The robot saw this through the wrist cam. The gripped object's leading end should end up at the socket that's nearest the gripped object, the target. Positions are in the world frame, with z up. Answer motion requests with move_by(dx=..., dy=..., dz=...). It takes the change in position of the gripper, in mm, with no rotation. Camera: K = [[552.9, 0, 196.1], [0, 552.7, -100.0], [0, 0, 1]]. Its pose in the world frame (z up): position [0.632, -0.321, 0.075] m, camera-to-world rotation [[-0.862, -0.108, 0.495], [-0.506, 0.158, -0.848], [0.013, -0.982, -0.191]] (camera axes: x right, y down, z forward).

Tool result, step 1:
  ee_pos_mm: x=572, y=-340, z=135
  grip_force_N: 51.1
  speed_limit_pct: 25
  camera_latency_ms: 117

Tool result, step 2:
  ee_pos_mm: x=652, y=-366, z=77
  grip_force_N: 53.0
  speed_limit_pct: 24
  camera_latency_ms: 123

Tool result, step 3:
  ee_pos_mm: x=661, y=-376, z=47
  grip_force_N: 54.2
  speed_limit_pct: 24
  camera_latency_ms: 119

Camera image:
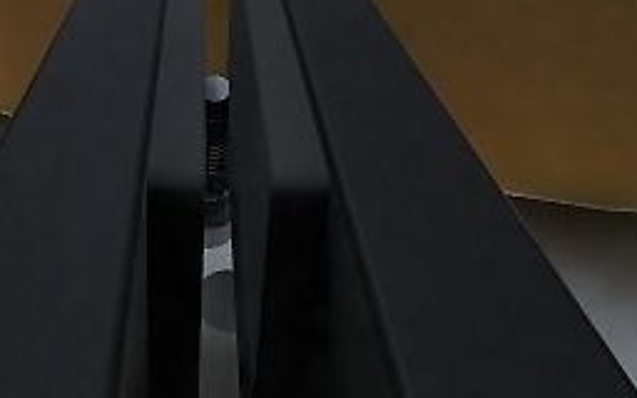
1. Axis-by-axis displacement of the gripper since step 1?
x=89, y=-36, z=-88
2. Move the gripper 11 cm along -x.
move_by(dx=-110, dy=0, dz=0)
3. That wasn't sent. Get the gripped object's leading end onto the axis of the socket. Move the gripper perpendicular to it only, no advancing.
move_by(dx=-2, dy=-3, dz=0)
